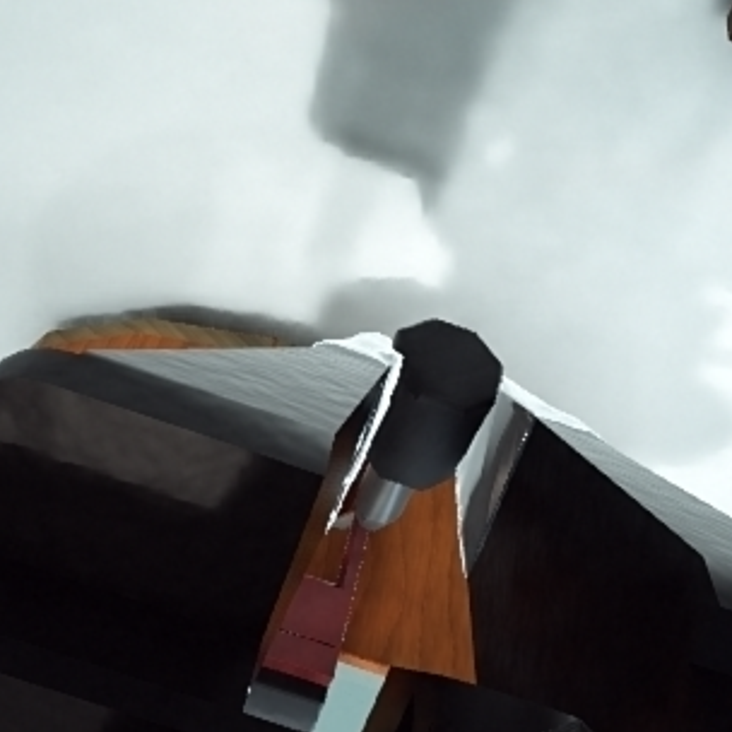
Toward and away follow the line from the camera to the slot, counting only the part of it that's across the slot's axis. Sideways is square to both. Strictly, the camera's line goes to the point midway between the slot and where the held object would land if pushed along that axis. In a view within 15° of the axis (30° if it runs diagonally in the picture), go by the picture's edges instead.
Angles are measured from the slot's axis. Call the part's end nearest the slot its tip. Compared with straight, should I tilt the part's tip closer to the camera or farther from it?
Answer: Farther from the camera.
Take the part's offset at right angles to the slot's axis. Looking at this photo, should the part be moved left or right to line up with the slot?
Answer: It should be moved left.
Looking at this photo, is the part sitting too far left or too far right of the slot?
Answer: It's sitting too far right.
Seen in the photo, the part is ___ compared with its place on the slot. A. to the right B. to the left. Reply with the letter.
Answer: A
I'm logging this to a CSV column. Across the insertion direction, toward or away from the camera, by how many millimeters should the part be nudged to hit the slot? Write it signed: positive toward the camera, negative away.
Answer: -3
